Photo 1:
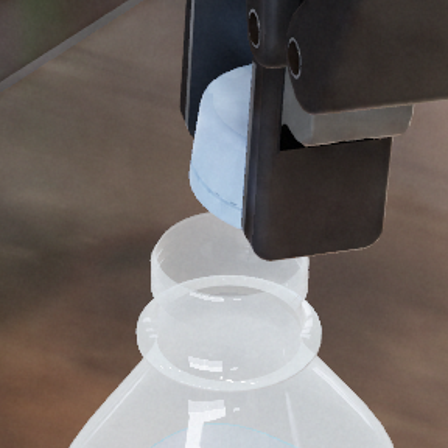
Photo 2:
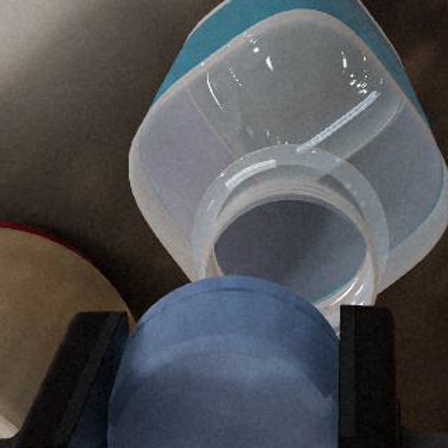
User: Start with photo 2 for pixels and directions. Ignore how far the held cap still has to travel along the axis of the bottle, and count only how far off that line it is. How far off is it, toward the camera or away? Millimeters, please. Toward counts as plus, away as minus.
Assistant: -7.2 mm
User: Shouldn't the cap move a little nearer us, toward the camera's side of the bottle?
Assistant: Yes
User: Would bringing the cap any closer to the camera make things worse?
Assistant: No
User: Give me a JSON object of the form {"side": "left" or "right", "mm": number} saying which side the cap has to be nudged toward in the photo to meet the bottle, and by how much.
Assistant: {"side": "right", "mm": 6.8}
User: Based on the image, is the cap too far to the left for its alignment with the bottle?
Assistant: Yes
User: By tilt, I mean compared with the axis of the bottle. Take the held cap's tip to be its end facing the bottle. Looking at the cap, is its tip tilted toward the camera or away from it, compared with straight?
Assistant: toward
